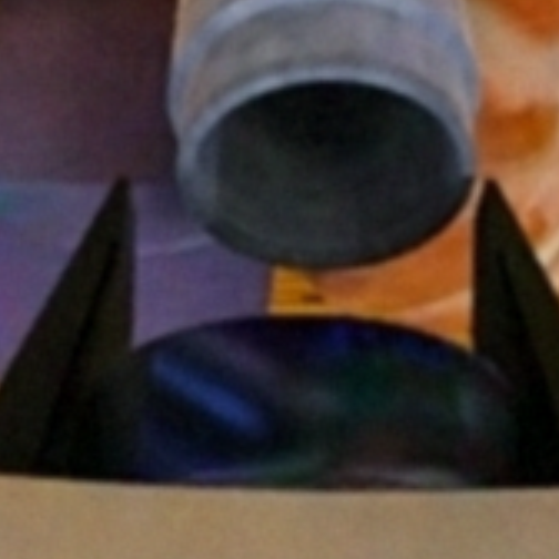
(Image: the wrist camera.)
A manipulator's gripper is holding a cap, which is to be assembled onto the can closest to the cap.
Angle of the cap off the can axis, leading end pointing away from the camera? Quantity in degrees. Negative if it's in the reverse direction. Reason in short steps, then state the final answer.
If it were straight, the cap would be seen about 60° from end-on
It's seen about 64° from end-on
Its rear end leans 64 - 60 = 4° away from the camera, so its leading end points towards the camera
So: -4
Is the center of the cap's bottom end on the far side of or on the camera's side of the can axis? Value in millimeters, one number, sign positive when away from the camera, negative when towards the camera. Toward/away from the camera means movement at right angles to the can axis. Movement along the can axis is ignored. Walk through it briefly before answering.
Leading end at [302, 418], can at [327, 179]
Gap along the axis ≈ 33.0 mm
Pushed straight on, it lands at [301, 207]
Its miss has a component of 27.5 px away from the camera
Scale that way ≈ 4.95 px/mm
Offset = 27.5 / 4.95 = 5.6 mm
So: 5.6
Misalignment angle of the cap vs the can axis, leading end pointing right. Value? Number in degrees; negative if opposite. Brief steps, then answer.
Leading end at [302, 418]
10 mm back along its center line: [301, 497]
If it were straight, that would be at [303, 494]
The difference has a component of 1.8 px left
At about 8.92 px/mm, that's 1.8 / 8.92 = 0.2 mm
Its rear end leans asin(0.2 / 10) = 1° that way, so its leading end points right
So: 1
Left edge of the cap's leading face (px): [95, 414]
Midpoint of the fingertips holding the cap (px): [305, 202]
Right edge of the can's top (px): [478, 175]
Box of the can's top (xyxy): [176, 67, 478, 271]
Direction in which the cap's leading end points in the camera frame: [0.04, -0.73, 0.68]
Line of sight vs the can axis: 48 deg
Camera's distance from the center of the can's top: 14.5 cm
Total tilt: 4 deg
